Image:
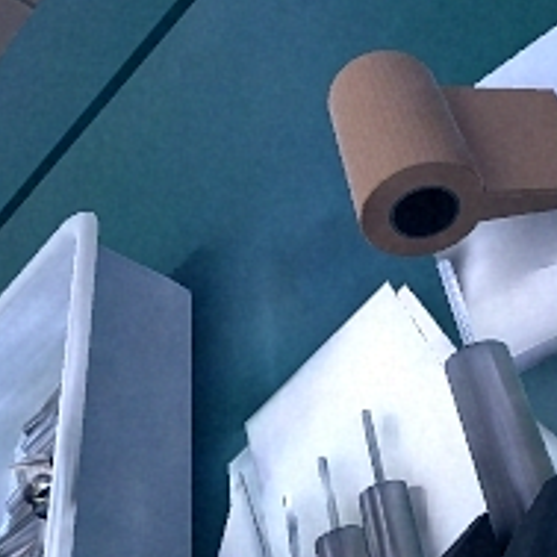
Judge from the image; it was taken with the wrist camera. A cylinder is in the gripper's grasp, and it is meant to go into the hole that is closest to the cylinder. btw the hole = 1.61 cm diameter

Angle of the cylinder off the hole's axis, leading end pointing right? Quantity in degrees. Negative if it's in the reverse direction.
0.8
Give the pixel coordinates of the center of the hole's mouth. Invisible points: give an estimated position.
[425, 213]
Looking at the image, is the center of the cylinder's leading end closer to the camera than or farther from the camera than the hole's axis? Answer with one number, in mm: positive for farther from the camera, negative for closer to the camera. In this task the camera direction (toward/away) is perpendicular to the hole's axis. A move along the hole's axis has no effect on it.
2.2
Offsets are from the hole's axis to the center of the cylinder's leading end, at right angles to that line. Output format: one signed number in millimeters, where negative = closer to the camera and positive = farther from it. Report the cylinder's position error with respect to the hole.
2.2
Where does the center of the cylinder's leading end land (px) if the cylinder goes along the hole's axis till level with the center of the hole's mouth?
[427, 218]
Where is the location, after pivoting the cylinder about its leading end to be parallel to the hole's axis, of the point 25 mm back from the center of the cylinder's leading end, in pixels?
[474, 348]
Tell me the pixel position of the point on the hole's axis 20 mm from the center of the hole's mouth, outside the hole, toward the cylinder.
[447, 273]
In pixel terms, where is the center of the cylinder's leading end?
[443, 262]
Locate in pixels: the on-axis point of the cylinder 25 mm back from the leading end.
[473, 351]
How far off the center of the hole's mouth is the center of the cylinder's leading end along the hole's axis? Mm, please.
15.2 mm
